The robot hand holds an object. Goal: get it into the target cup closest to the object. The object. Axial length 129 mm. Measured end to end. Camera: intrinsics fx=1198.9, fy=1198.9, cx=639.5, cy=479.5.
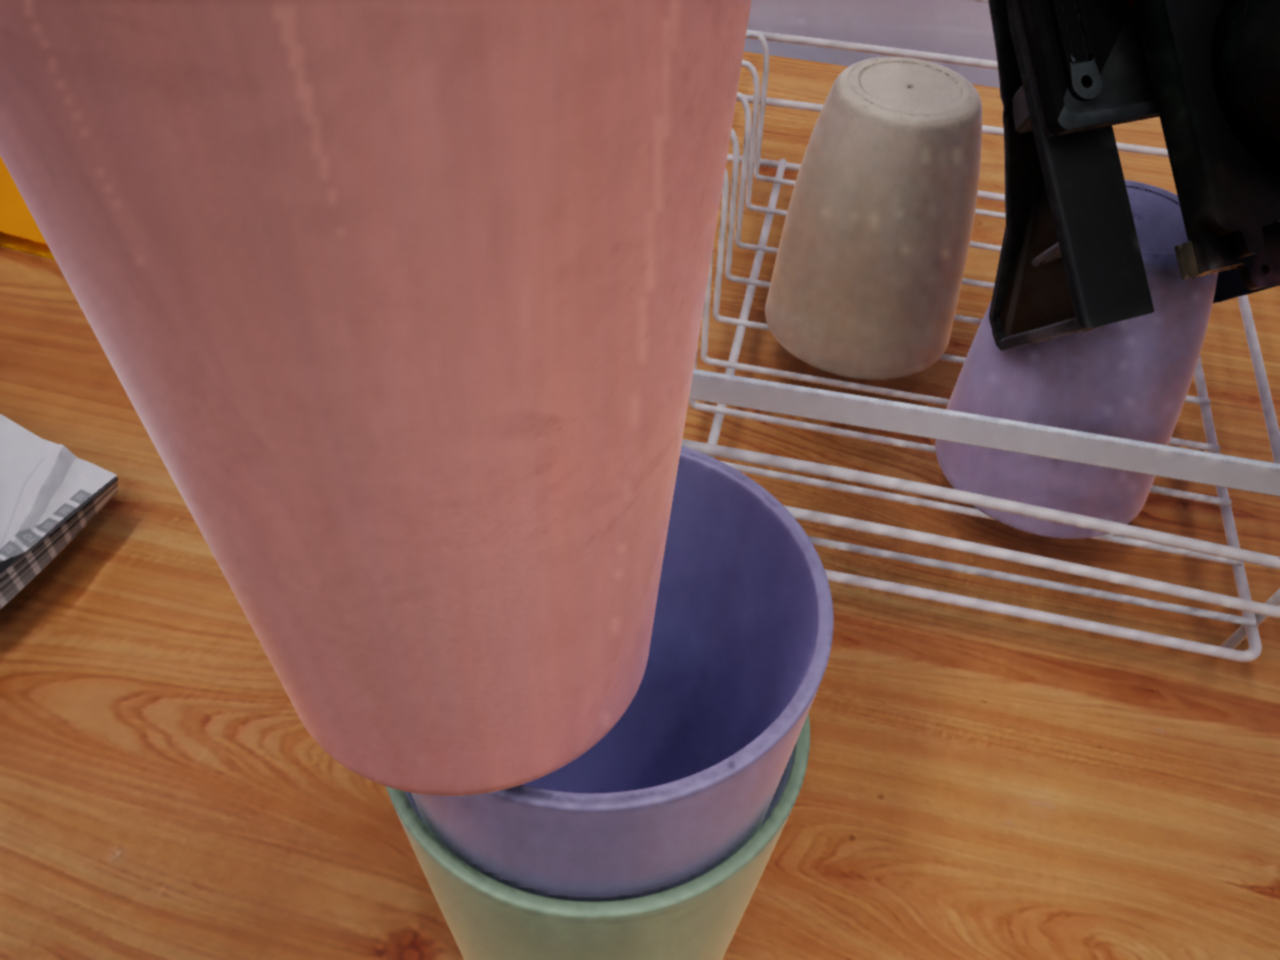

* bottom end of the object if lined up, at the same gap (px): (595, 583)

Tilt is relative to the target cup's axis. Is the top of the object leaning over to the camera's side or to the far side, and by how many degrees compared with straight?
To the far side, 3 degrees.

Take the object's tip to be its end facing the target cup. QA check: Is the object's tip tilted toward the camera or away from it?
The tip is tilted 3° toward the camera.
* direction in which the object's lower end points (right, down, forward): [0.01, 0.75, 0.66]
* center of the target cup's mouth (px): (595, 593)
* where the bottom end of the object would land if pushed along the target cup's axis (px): (473, 660)
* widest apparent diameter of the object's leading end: 356 px
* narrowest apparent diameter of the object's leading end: 267 px

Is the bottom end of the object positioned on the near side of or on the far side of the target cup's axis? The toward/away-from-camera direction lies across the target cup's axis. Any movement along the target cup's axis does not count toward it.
near side

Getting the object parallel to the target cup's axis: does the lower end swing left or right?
left

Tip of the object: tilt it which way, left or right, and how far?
2° to the left
